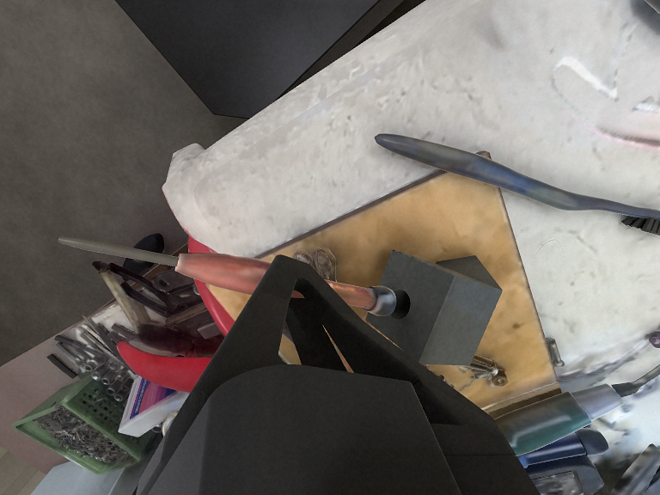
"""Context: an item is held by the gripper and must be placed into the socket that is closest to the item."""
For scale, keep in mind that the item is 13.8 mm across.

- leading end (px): [389, 302]
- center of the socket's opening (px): [398, 304]
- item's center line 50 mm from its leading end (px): [295, 284]
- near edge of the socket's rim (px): [410, 306]
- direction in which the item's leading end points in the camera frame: [0.82, 0.23, 0.53]
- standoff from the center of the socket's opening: 9.3 mm
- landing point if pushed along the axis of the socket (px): [402, 305]
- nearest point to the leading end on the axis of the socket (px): [385, 301]
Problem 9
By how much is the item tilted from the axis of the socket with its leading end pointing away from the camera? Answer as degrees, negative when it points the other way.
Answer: -1.1
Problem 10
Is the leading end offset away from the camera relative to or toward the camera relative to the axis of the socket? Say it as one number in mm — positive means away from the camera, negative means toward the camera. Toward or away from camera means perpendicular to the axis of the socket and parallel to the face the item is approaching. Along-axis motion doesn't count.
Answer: -2.4
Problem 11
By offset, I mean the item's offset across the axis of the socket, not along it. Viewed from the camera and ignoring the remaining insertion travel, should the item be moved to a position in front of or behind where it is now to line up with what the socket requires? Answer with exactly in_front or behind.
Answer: behind
